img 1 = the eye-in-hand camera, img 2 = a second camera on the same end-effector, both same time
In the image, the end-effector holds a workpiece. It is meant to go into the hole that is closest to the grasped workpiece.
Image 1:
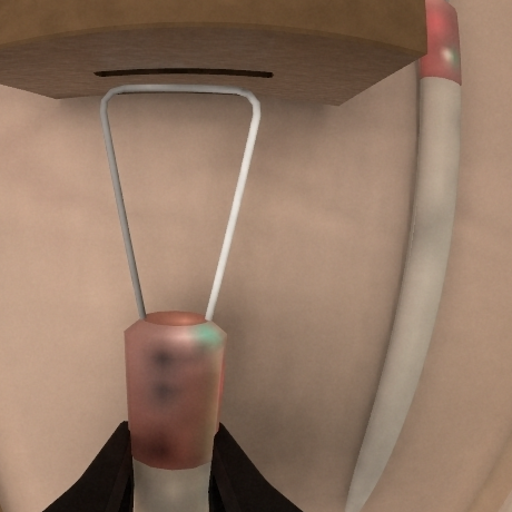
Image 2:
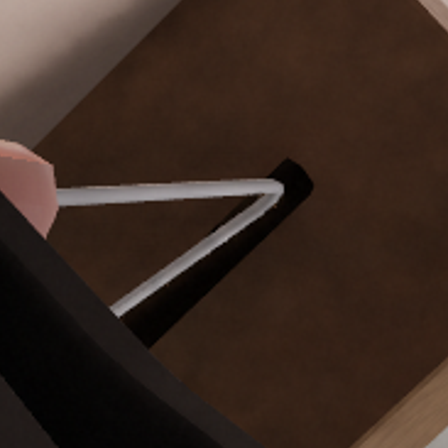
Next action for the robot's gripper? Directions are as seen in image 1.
Twist the workpiece 9 deg counterclockwise, as seen from its rear end. Then slide it straight in.
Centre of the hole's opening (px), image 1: (181, 71)
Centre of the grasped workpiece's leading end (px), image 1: (180, 84)
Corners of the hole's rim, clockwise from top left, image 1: (90, 72), (275, 72), (273, 78), (99, 77)
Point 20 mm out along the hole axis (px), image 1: (178, 169)
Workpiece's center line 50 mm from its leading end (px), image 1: (176, 321)
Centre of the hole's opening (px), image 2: (192, 277)
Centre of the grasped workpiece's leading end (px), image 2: (180, 267)
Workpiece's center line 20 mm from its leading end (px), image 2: (105, 260)
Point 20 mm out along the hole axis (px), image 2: (122, 269)
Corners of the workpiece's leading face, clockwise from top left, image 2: (80, 330), (275, 190), (282, 202), (87, 341)
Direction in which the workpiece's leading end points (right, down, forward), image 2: [0.36, 0.11, 0.93]
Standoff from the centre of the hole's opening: 2.5 mm
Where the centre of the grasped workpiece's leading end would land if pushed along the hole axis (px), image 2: (188, 268)
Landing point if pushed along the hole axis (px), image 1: (181, 72)
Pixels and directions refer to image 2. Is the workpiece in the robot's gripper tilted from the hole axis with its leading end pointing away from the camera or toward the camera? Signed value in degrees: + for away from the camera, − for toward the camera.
-1
